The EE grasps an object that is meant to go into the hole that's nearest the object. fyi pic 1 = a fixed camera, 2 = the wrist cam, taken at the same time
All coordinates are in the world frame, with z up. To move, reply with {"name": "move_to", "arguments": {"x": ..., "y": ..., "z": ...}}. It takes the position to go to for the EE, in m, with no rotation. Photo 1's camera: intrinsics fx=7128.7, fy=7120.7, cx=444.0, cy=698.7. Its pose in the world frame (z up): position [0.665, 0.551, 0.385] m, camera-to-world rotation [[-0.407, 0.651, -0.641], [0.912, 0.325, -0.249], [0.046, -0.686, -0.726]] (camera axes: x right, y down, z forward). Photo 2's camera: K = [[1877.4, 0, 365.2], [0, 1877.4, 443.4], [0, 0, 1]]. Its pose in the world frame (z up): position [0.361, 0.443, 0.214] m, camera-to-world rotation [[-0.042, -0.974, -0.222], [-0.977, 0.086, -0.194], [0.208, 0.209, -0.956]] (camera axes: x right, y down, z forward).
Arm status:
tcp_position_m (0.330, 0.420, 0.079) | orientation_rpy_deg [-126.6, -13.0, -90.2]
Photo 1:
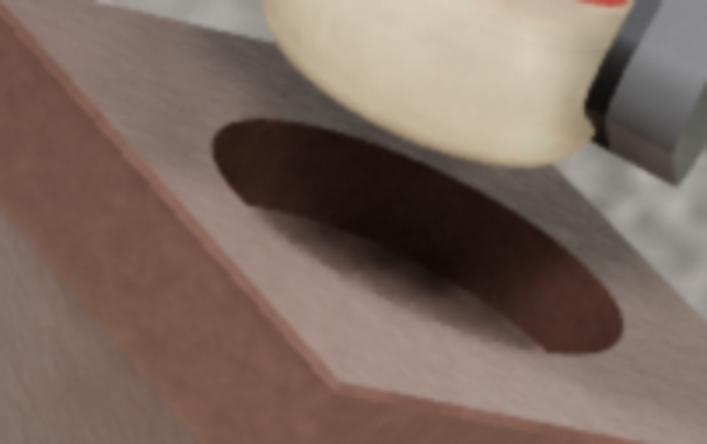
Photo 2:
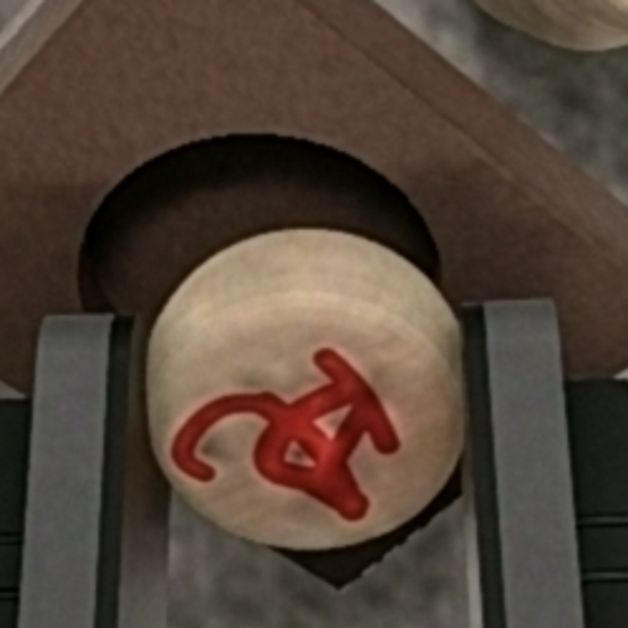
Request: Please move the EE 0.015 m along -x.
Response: {"name": "move_to", "arguments": {"x": 0.315, "y": 0.420, "z": 0.079}}

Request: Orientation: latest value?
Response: [-126.6, -13.0, -90.2]

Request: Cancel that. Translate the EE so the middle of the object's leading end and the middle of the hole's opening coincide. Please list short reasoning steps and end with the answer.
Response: Now at (0.330, 0.420, 0.079)
Move by (0.004, 0.002, -0.010)
x: 0.330 + 0.004 = 0.334
y: 0.420 + 0.002 = 0.422
z: 0.079 - 0.010 = 0.069
=> {"name": "move_to", "arguments": {"x": 0.334, "y": 0.422, "z": 0.069}}
